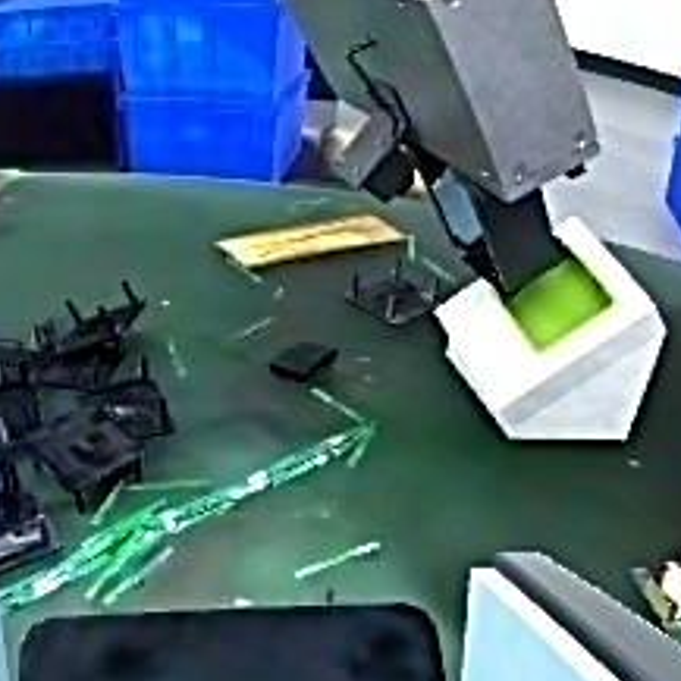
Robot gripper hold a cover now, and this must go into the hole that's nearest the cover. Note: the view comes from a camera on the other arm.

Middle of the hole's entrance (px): [551, 295]
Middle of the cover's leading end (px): [512, 252]
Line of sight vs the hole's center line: 42°
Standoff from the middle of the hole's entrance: 10.7 mm
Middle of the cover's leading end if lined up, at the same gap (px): [543, 282]
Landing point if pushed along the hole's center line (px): [521, 265]

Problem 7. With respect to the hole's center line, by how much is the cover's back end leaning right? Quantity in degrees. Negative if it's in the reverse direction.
-6

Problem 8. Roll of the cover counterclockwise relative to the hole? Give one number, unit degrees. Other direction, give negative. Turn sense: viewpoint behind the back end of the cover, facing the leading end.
9

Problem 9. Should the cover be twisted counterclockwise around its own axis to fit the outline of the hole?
No

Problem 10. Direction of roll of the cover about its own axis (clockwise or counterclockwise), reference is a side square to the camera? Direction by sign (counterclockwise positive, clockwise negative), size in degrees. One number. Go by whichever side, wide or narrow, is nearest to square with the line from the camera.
8

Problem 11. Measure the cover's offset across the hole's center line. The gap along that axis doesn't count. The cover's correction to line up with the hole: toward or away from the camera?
Toward
